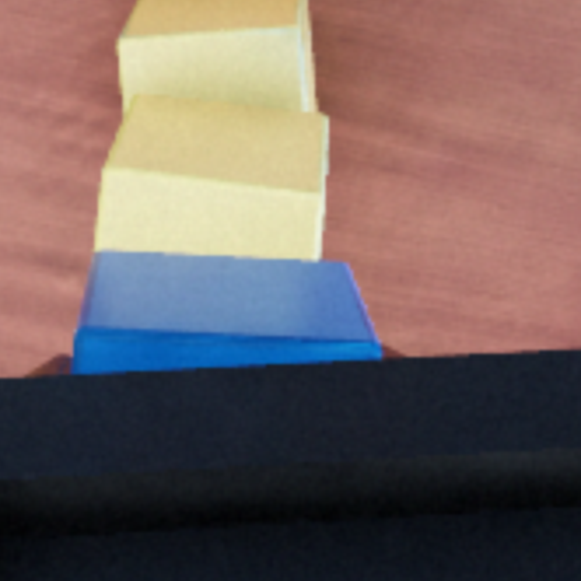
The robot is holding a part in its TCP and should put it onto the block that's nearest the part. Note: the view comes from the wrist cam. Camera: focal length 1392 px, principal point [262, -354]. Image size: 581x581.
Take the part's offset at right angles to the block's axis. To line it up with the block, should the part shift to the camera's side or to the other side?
the other side
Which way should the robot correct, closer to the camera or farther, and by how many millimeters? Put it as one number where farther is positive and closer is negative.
+4 mm
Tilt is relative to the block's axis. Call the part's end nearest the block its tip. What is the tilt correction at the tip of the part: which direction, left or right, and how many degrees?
Right, 4.2°
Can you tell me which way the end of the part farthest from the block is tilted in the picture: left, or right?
Right
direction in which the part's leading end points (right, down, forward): [-0.06, 0.17, 0.98]
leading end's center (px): [213, 387]
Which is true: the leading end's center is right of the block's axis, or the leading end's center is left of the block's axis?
right
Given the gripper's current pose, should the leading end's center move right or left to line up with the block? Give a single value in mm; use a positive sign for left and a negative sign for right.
3
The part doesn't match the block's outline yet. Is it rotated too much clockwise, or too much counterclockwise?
It's rotated too much counterclockwise.
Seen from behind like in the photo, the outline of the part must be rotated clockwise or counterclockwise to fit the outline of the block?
clockwise
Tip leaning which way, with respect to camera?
Away from the camera.
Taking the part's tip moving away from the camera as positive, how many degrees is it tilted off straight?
12.3°
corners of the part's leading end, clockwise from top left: [92, 246], [350, 259], [337, 531], [71, 520]
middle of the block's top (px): [202, 286]
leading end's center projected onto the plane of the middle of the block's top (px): [231, 263]
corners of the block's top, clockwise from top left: [97, 165], [328, 190], [307, 406], [78, 380]
